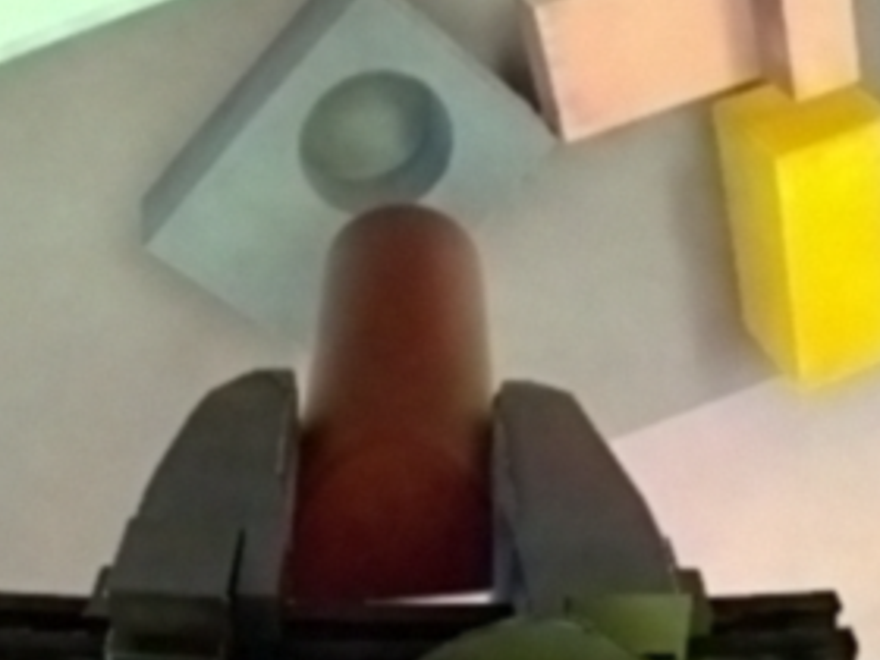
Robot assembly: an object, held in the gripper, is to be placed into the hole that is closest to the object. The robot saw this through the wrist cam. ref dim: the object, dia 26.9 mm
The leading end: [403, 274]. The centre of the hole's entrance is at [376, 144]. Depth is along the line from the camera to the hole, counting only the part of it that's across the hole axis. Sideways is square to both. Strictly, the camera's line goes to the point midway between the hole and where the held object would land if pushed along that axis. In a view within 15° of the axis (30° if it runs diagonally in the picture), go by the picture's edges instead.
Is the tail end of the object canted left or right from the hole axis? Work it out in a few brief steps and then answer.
Leading end at [403, 274]
50 mm back along its center line: [398, 460]
If it were straight, that would be at [482, 454]
The difference has a component of 78.0 px left
At about 7.59 px/mm, that's 78.0 / 7.59 = 10.3 mm
Its tail end leans asin(10.3 / 50) = 12° that way, so its leading end points right
Answer: left
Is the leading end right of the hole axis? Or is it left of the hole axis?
left
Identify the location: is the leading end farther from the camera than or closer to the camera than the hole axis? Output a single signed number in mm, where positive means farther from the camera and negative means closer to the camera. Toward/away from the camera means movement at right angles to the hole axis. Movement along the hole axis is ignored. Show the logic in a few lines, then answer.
Leading end at [403, 274], hole at [376, 144]
Gap along the axis ≈ 24.4 mm
Pushed straight in, it lands at [375, 210]
Its miss has a component of 59.1 px farther from the camera
Scale that way ≈ 4.93 px/mm
Offset = 59.1 / 4.93 = 12.0 mm
Answer: 12.0
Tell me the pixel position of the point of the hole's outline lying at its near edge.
[345, 78]
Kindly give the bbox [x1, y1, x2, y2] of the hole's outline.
[298, 70, 453, 215]
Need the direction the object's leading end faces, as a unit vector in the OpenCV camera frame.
[0.00, -0.50, 0.87]
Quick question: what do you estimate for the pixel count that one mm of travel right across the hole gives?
5.6
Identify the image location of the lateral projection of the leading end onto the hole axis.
[405, 202]
